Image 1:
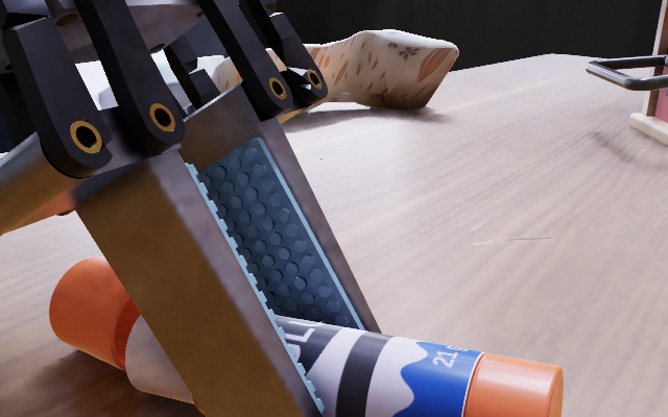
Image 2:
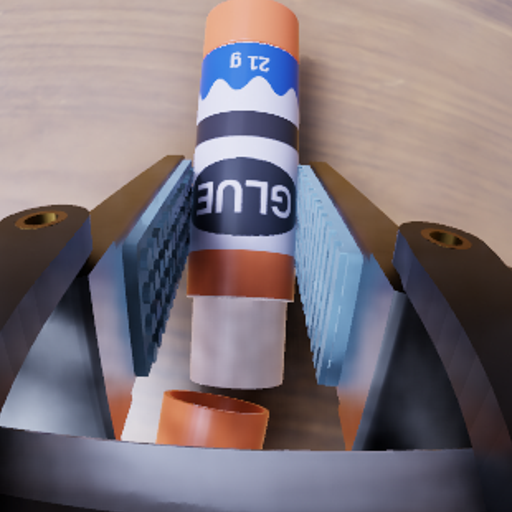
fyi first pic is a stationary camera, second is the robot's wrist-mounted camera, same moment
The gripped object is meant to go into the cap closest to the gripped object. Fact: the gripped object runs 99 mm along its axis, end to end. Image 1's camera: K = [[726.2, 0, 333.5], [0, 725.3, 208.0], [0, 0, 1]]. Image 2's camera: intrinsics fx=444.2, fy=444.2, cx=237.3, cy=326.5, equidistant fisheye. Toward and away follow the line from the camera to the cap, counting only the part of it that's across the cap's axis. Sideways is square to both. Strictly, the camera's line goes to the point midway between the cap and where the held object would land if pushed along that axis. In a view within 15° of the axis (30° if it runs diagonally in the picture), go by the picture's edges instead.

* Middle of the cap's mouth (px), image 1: (149, 325)
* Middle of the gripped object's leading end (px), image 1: (154, 346)
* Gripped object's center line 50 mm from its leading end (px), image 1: (332, 384)
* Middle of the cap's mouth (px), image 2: (216, 401)
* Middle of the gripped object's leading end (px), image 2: (236, 380)
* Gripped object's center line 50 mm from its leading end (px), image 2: (245, 180)
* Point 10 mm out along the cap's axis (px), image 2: (224, 361)
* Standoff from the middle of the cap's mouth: 5.8 mm
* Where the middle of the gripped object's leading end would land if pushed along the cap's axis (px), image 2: (231, 402)
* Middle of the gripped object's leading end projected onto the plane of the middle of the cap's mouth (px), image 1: (139, 339)

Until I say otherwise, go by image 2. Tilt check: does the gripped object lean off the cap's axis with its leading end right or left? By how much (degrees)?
Right, 8 degrees

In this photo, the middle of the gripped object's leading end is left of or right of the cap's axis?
Right

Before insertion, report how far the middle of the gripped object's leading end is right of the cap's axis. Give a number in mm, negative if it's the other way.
3.7

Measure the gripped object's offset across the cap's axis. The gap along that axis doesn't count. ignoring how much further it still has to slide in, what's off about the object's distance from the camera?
it's too far

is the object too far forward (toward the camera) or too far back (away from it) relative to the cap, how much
too far back, 2.6 mm

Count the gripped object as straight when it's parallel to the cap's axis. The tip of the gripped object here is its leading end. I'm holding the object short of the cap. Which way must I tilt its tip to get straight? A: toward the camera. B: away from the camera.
A

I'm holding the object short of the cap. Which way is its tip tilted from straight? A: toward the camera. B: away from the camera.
B

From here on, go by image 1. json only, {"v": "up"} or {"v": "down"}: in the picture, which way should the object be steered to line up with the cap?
{"v": "up"}
